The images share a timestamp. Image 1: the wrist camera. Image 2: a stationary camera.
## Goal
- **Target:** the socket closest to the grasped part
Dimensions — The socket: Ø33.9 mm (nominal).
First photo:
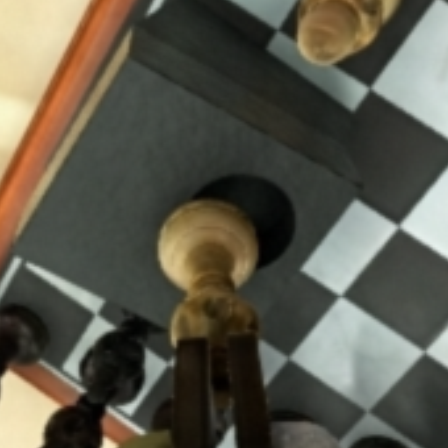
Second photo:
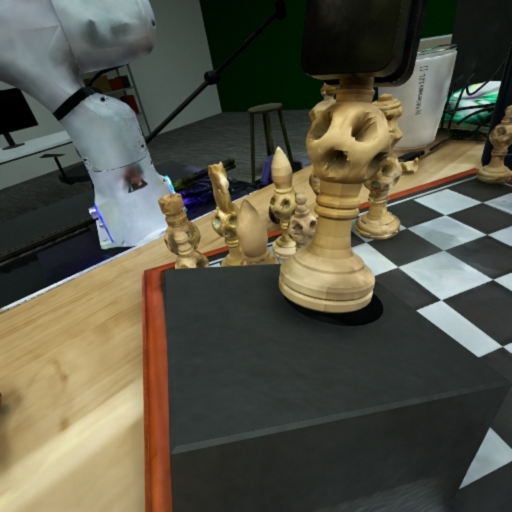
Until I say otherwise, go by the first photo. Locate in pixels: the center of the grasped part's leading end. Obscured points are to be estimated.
(207, 241)
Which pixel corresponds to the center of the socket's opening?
(239, 225)
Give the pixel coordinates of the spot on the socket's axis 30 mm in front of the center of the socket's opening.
(247, 282)
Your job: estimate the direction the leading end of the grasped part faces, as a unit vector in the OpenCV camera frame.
[-0.01, -0.36, 0.93]
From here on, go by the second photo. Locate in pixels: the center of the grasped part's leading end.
(323, 290)
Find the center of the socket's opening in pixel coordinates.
(331, 296)
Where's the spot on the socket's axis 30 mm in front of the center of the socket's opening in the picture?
(348, 212)
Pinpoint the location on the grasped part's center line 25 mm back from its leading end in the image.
(334, 211)
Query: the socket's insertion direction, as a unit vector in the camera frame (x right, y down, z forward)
[-0.07, 0.92, 0.38]
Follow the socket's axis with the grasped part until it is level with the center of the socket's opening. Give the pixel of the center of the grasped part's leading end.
(320, 308)
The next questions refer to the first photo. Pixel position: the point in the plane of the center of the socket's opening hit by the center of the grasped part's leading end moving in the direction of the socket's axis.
(206, 229)
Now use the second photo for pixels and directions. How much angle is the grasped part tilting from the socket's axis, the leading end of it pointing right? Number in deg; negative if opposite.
+2
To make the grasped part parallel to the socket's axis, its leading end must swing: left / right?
left
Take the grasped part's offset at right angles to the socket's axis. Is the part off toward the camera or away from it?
toward
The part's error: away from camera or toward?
Toward the camera.
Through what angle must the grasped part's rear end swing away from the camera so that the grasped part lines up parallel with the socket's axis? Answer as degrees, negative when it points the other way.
-1
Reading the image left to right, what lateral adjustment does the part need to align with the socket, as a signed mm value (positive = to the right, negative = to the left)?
+3 mm
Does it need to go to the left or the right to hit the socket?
right
